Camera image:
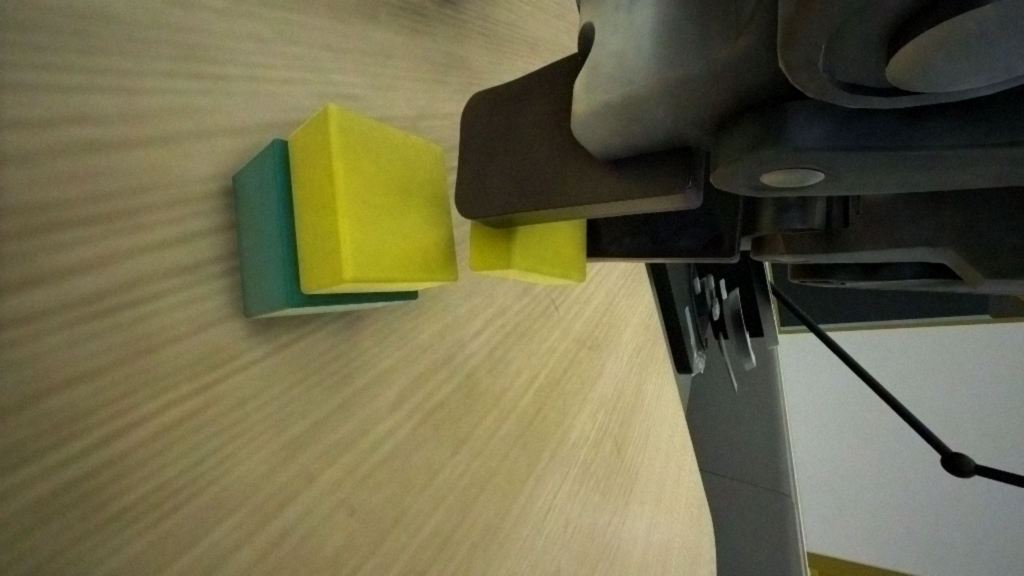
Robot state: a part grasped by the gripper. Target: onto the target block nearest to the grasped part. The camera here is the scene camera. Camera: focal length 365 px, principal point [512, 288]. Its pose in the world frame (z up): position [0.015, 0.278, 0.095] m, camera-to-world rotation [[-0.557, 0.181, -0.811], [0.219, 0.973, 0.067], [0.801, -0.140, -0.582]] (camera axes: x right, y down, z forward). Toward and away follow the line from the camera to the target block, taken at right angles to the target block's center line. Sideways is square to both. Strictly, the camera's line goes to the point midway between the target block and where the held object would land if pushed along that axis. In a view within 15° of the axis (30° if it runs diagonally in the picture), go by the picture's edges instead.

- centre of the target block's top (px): [403, 202]
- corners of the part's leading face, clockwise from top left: [471, 103], [548, 157], [546, 285], [466, 271]
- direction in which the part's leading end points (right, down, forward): [-0.80, 0.03, 0.60]
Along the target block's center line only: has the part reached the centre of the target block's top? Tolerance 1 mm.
no
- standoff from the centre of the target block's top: 14.7 mm
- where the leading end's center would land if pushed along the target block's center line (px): [464, 222]
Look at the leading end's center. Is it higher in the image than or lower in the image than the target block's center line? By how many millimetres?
8.5 mm lower
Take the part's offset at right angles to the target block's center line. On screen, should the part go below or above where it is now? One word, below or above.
above
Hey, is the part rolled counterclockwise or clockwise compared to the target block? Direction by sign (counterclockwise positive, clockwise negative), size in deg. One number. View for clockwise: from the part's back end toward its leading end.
-5.9
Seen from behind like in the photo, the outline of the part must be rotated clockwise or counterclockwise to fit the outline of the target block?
counterclockwise
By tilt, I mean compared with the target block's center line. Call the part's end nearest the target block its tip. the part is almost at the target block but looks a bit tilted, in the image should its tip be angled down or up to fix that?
its tip should be angled down.
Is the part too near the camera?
No
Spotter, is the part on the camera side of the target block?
No
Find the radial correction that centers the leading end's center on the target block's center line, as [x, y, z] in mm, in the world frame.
[16.9, -4.6, 0.0]
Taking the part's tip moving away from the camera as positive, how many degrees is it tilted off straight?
3.2°
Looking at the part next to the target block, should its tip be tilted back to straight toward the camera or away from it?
Its tip should be tilted back toward the camera.
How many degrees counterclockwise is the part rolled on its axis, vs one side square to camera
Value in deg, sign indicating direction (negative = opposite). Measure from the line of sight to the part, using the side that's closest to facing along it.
-21.6
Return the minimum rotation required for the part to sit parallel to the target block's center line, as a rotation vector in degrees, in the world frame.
[6, -2, 0]
